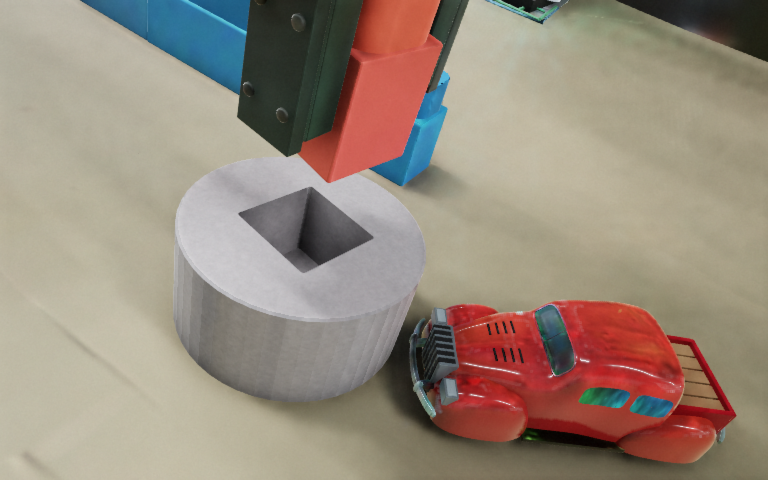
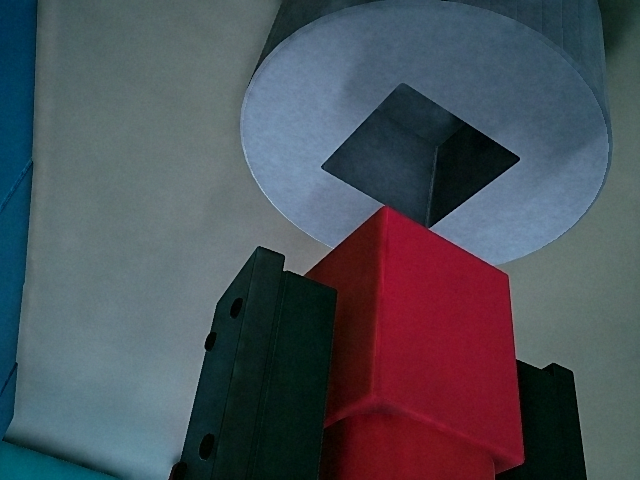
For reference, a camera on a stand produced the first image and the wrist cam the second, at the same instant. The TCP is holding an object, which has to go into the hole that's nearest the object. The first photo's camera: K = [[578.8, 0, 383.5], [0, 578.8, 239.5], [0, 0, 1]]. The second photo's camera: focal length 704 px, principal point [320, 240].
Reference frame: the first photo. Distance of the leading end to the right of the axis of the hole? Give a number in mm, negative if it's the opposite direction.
2.5

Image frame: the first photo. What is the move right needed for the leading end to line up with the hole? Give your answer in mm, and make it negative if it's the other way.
-2.5

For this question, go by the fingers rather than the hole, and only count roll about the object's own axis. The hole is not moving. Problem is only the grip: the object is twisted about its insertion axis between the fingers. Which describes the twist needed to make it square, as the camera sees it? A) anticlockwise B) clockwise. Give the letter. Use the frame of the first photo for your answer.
A

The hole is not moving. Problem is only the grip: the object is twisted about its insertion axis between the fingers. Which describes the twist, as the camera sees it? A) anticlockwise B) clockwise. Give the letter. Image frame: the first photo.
B

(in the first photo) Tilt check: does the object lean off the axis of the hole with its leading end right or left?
Left

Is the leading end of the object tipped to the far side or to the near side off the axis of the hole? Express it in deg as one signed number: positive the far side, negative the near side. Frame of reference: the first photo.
5

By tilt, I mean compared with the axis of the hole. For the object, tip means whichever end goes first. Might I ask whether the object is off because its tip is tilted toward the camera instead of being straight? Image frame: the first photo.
No

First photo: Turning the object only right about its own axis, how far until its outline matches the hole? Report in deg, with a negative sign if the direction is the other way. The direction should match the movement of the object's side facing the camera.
2

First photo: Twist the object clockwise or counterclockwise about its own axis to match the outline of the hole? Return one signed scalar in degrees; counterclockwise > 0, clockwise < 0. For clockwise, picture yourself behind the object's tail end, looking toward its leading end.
2
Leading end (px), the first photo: [334, 138]
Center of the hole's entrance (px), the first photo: [307, 225]
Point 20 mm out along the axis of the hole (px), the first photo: [317, 179]
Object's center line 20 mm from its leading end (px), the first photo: [348, 82]
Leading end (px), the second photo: [397, 280]
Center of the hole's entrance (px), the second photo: [416, 163]
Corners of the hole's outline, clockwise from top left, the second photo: [402, 81], [522, 158], [427, 229], [319, 167]
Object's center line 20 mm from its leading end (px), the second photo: [393, 365]
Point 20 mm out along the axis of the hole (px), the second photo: [406, 227]
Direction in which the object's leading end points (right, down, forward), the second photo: [0.11, -0.75, 0.66]
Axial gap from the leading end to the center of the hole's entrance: 36.4 mm
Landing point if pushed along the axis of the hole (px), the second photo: [416, 155]
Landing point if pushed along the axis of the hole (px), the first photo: [314, 227]
